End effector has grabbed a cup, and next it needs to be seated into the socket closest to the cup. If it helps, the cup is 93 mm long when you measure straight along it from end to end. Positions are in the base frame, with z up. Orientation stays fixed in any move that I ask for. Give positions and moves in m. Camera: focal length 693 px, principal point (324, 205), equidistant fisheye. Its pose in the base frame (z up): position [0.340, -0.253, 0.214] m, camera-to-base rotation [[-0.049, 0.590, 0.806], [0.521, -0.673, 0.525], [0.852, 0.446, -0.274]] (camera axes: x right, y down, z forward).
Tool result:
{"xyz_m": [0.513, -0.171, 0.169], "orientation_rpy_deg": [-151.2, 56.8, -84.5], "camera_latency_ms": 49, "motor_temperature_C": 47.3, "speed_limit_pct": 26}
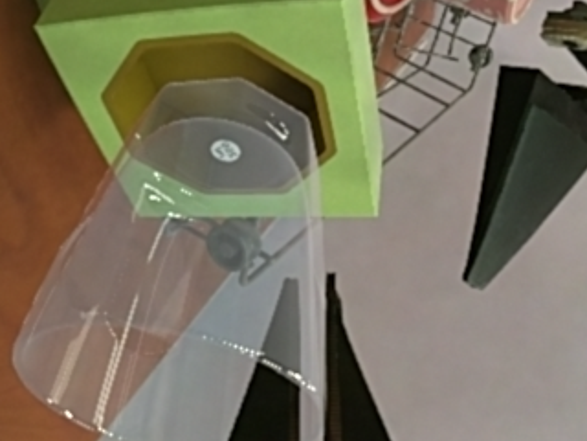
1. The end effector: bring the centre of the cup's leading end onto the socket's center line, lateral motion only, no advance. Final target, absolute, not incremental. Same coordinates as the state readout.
[0.512, -0.173, 0.165]
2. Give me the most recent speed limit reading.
26%
